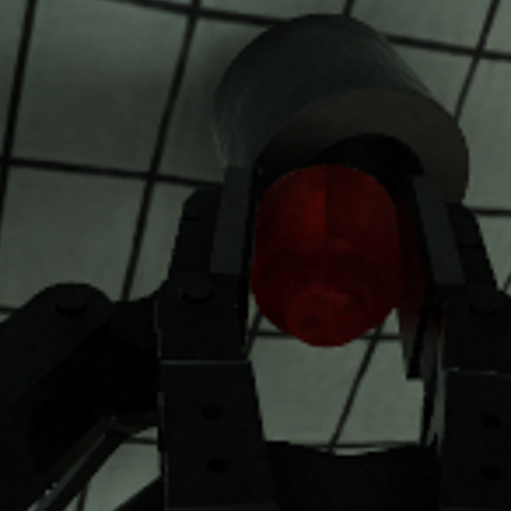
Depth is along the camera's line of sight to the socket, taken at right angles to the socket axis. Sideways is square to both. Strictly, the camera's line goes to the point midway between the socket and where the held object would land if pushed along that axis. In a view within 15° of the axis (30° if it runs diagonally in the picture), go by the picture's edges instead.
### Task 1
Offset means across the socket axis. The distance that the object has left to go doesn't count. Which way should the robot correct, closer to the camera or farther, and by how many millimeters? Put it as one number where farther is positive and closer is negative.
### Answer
+5.3 mm
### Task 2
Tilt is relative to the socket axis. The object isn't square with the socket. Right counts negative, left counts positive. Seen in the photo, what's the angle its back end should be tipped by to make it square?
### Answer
-14°
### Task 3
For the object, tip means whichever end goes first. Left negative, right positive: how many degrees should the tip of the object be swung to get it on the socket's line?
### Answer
-14°
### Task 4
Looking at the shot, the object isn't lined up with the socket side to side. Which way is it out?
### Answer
Left
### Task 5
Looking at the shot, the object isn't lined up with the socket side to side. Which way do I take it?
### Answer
Right
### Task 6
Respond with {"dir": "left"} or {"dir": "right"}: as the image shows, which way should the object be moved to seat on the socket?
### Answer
{"dir": "right"}
